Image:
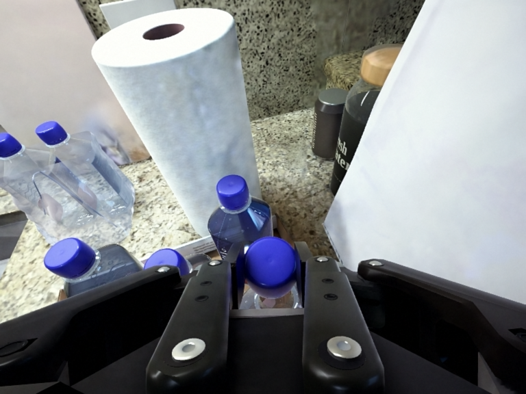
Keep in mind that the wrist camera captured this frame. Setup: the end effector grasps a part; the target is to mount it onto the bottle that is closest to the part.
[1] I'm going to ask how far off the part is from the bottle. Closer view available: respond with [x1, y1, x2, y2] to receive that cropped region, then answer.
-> [230, 230, 330, 330]
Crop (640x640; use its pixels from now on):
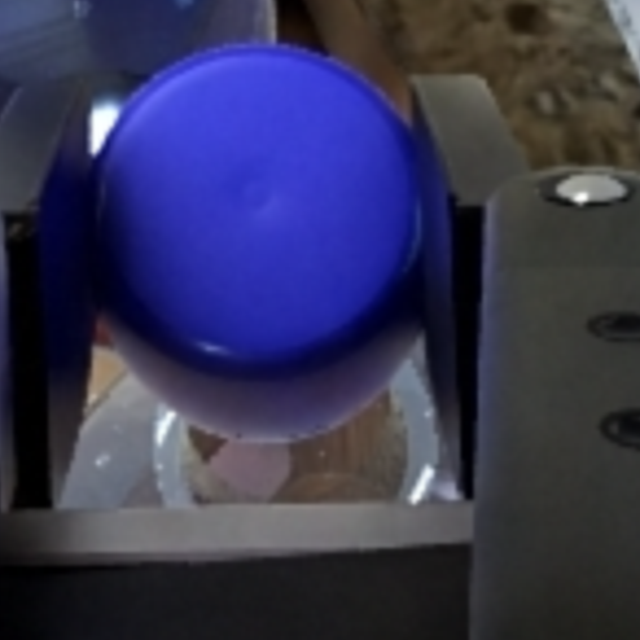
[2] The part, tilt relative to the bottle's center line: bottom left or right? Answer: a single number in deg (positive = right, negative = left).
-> -1
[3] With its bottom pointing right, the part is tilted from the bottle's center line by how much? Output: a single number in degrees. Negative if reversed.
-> -1
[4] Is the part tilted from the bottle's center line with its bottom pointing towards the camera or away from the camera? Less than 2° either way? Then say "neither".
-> away
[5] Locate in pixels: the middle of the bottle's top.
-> (284, 387)
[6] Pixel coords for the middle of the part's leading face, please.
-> (265, 280)
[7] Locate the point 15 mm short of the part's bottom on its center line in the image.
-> (259, 223)
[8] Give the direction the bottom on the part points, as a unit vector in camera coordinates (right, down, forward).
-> [0.06, 0.58, 0.81]
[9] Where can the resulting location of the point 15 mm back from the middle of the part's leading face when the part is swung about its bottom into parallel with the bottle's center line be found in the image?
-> (253, 213)
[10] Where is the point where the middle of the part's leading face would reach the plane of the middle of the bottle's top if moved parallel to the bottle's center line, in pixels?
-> (283, 388)
